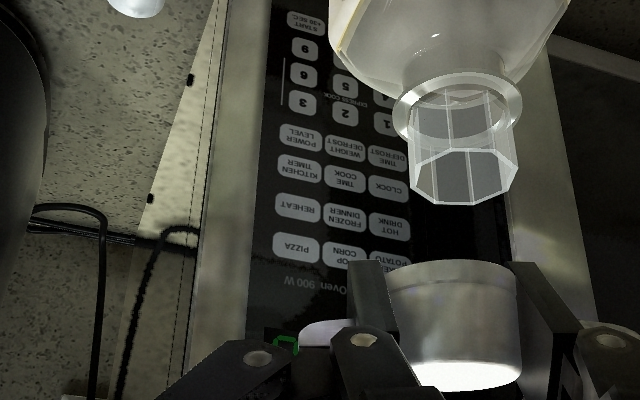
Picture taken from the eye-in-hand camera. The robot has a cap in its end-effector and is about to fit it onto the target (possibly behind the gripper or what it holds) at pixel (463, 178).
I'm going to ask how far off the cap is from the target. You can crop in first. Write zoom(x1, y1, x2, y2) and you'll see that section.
zoom(180, 10, 520, 350)
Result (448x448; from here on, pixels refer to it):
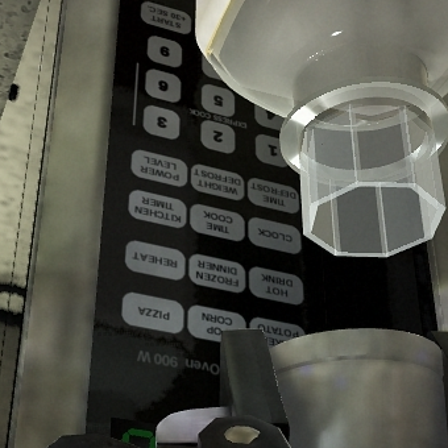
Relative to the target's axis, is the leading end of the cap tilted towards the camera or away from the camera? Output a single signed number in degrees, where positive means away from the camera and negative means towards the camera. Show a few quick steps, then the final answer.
Leading end at (348, 360)
10 mm back along its center line: (352, 416)
If it were straight, that would be at (352, 415)
The difference has a component of 2.1 px away from the camera
At about 2.24 px/mm, that's 2.1 / 2.24 = 0.9 mm
Its back end leans asin(0.9 / 10) = 5° that way, so its leading end points towards the camera
Answer: -5
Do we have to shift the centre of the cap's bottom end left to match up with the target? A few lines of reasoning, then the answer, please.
Leading end at (348, 360), target at (372, 222)
Gap along the axis ≈ 26.9 mm
Pushed straight on, it lands at (338, 230)
Its miss has a component of 34.9 px left
Scale that way ≈ 5.44 px/mm
Offset = 34.9 / 5.44 = 6.4 mm
Answer: no
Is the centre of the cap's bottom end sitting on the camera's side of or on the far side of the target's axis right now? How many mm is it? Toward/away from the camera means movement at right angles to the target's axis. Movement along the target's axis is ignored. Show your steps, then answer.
Leading end at (348, 360), target at (372, 222)
Gap along the axis ≈ 26.9 mm
Pushed straight on, it lands at (338, 230)
Its miss has a component of 5.0 px away from the camera
Scale that way ≈ 2.9 px/mm
Offset = 5.0 / 2.9 = 1.7 mm
Answer: far side, 1.7 mm
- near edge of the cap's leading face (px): (343, 327)
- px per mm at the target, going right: 5.5
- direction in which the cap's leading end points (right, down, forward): [0.00, -0.90, 0.44]
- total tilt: 5°
